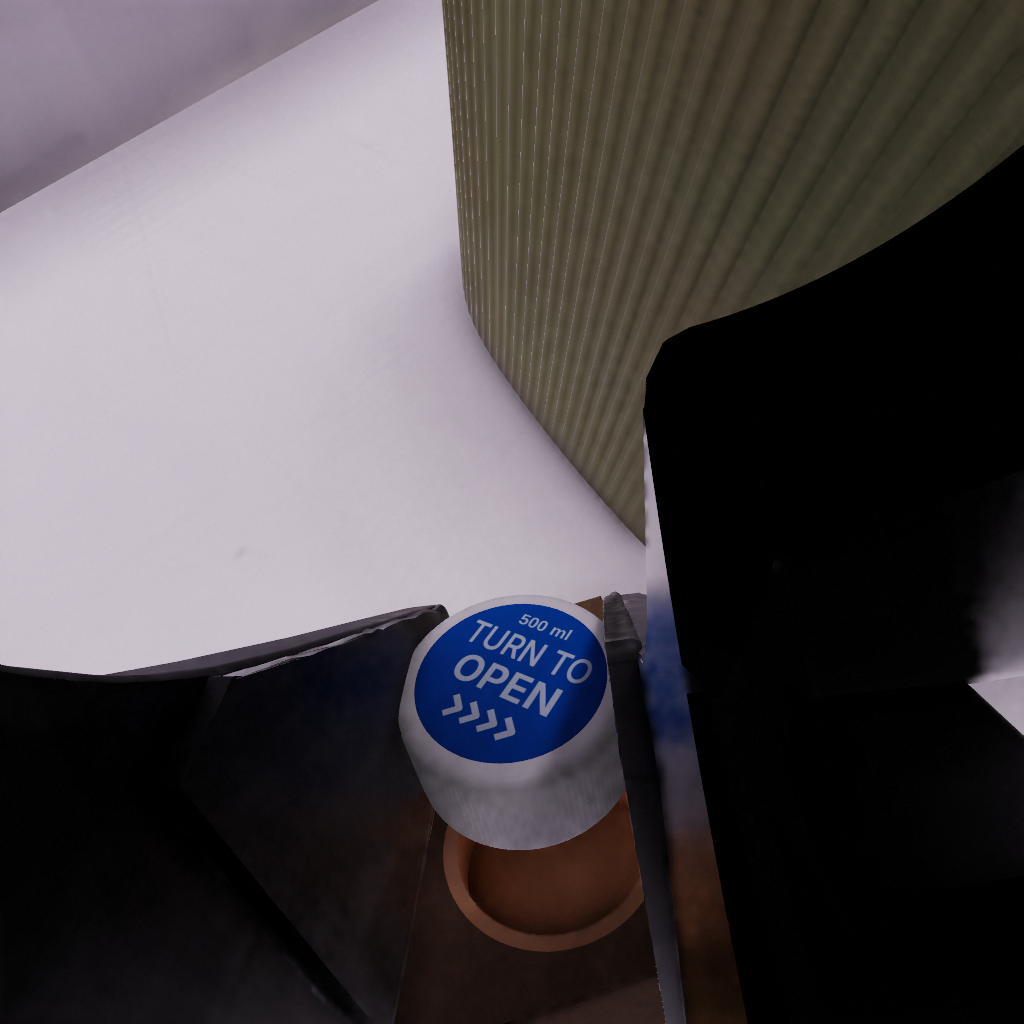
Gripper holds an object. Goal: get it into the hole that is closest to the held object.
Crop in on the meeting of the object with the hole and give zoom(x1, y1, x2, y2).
zoom(260, 394, 890, 1024)
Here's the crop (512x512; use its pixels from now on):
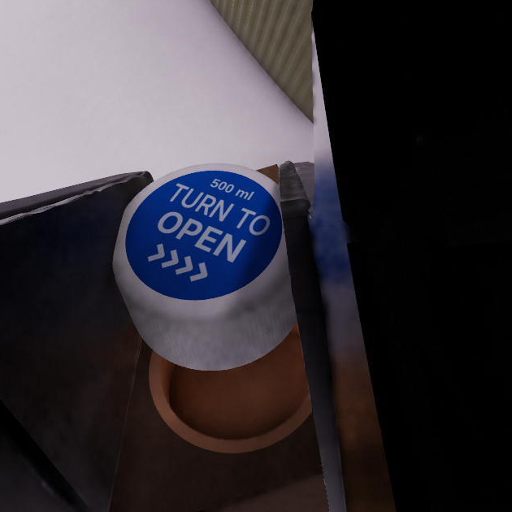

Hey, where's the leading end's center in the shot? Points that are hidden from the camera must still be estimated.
[216, 282]

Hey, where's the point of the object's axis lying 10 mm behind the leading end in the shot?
[207, 247]

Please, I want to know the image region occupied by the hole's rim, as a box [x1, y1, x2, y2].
[160, 293, 314, 439]

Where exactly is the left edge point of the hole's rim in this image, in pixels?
[160, 380]

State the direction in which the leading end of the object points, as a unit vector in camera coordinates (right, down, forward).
[0.16, 0.77, 0.62]

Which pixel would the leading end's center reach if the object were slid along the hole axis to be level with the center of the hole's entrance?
[241, 380]

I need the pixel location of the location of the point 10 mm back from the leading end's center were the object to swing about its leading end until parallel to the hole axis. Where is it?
[206, 242]

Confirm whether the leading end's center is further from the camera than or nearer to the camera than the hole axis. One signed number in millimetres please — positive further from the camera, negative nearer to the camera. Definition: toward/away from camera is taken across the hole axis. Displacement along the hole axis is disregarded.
-5

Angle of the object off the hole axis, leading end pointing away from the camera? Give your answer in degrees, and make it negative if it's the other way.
6

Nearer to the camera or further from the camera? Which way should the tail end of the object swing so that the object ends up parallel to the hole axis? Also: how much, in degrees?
Further, 6°
